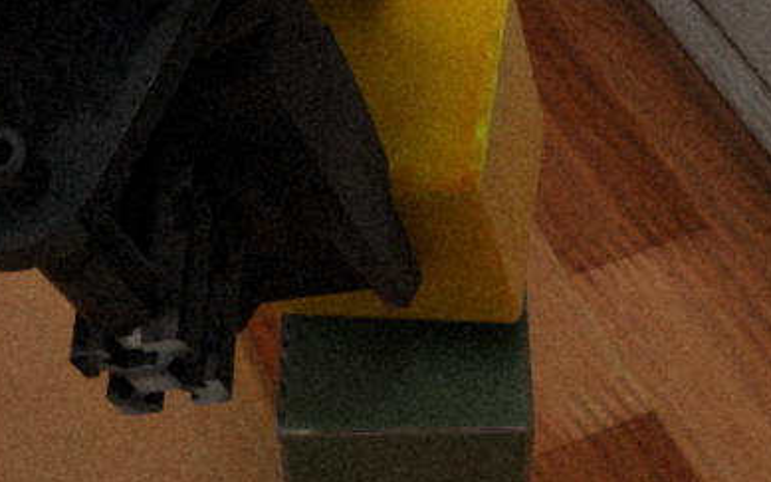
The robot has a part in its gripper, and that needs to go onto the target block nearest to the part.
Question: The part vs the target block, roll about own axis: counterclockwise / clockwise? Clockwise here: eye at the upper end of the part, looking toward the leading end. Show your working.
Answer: Across its leading end, its midline runs from (297, 217) to (534, 223)
Matched to the target block, that would run from (295, 235) to (535, 205)
So it's rolled about 10° clockwise
Final answer: clockwise

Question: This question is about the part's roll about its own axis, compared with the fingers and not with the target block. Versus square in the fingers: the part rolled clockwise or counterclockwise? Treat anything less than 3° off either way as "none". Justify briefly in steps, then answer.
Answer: Across its leading end, its midline runs from (297, 217) to (534, 223)
Square in the fingers, that would run from (295, 232) to (535, 208)
So it's rolled about 8° clockwise
Final answer: clockwise

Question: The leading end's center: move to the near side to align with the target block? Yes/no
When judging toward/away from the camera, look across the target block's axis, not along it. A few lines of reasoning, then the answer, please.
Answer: Leading end at (413, 220), target block at (404, 325)
Gap along the axis ≈ 5.9 mm
Pushed straight on, it lands at (414, 251)
Its miss has a component of 73.2 px to the far side
Scale that way ≈ 6.6 px/mm
Offset = 73.2 / 6.6 = 11.1 mm
Final answer: yes

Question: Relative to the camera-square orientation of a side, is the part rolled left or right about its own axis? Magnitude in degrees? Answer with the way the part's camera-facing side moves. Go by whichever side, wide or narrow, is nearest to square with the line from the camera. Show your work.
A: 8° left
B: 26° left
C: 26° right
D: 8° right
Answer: Across its leading end, its midline runs from (297, 217) to (534, 223)
Square to the camera, that would run from (299, 262) to (528, 178)
So it's rolled about 26° left
Final answer: B

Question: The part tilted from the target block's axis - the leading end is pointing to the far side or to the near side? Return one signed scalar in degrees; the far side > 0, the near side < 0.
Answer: +7

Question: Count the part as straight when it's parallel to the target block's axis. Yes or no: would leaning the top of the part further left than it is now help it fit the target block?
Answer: no

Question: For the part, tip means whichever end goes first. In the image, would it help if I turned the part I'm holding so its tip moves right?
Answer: No
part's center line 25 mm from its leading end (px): (368, 98)
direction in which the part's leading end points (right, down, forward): [0.22, 0.57, 0.79]
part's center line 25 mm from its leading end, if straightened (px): (409, 73)
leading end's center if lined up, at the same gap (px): (403, 294)
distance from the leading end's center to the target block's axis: 11.2 mm
